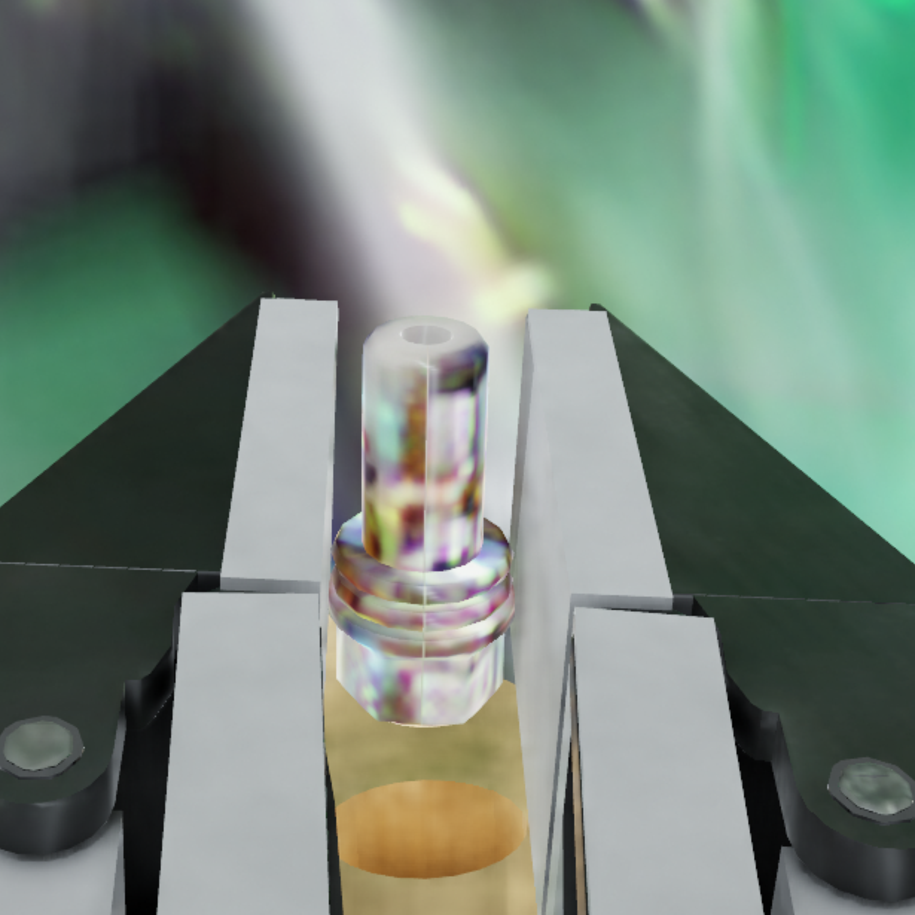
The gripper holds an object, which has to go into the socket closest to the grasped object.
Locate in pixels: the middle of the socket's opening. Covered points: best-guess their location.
(424, 826)

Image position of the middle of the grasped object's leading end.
(419, 688)

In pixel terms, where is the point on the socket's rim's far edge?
(421, 780)

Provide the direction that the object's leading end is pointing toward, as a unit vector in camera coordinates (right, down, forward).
[0.00, 0.96, 0.29]

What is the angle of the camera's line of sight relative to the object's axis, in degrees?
57°

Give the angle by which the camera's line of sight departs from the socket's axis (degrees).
63°

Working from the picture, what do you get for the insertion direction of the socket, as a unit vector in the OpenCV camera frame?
[0.07, 0.99, 0.11]

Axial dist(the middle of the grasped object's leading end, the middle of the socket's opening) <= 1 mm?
no

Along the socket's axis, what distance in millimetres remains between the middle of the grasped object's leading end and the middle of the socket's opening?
9.5 mm

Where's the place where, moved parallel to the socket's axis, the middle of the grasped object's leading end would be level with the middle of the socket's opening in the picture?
(426, 799)

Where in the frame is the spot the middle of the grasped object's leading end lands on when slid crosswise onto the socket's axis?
(417, 712)

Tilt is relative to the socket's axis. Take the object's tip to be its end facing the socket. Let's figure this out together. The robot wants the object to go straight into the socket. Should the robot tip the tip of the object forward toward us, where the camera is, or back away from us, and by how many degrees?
Forward toward us, 10 degrees.

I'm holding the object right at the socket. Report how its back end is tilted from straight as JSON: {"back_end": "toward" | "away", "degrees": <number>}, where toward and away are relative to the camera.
{"back_end": "toward", "degrees": 10}

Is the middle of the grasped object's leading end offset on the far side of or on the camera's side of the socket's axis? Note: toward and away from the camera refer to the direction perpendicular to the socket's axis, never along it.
far side

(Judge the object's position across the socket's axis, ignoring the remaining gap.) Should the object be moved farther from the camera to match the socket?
No

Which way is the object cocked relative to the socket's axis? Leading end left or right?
left

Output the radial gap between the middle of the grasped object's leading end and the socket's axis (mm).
4.7 mm
